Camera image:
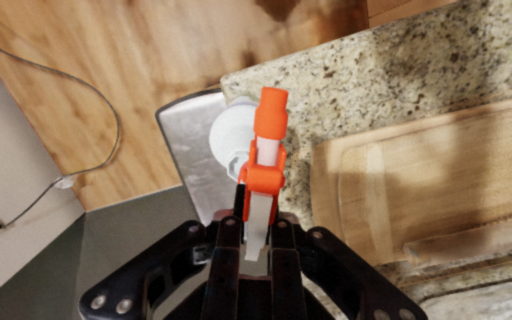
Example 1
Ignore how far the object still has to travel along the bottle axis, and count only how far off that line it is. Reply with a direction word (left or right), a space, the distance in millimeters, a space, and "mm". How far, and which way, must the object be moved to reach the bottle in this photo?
left 14.4 mm

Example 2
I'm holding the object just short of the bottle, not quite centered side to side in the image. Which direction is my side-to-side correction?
Leftward.

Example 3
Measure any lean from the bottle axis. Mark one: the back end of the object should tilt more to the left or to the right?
right

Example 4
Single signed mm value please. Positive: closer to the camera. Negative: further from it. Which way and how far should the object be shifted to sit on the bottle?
2.9

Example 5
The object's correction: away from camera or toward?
Toward the camera.
